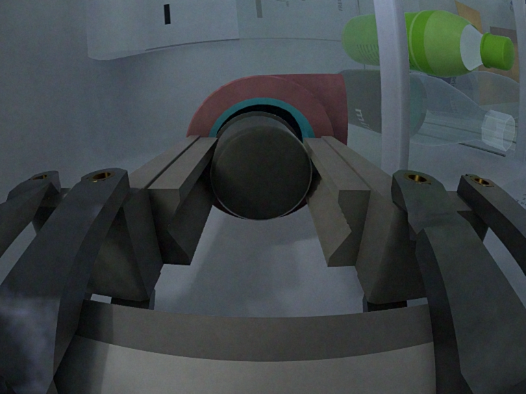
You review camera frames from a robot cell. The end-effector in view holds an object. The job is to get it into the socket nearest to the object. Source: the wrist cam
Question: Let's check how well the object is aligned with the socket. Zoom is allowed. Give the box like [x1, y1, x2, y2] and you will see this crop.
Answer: [120, 70, 340, 290]
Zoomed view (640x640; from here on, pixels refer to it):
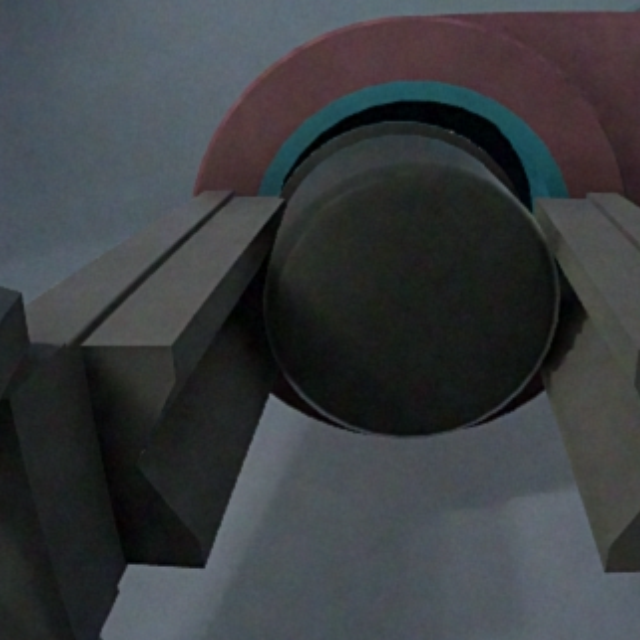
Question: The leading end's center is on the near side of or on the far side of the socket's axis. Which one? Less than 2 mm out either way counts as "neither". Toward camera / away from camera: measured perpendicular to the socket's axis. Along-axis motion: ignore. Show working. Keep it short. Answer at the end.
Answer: Leading end at x=398, y=250, socket at x=414, y=243
Gap along the axis ≈ 0.9 mm
Pushed straight in, it lands at x=398, y=249
Its miss has a component of 1.2 px to the far side
Scale that way ≈ 6.53 px/mm
Offset = 1.2 / 6.53 = 0.2 mm
Answer: neither
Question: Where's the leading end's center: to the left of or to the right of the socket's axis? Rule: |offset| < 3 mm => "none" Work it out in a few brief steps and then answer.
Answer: Leading end at x=398, y=250, socket at x=414, y=243
Gap along the axis ≈ 0.9 mm
Pushed straight in, it lands at x=398, y=249
Its miss has a component of 16.8 px left
Scale that way ≈ 6.86 px/mm
Offset = 16.8 / 6.86 = 2.4 mm
Answer: none
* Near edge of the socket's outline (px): x=379, y=103
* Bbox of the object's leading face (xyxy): [268, 121, 527, 368]
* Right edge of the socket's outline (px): x=553, y=210
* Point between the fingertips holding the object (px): x=410, y=267
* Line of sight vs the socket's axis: 17°
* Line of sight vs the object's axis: 17°
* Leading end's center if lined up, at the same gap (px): x=414, y=245
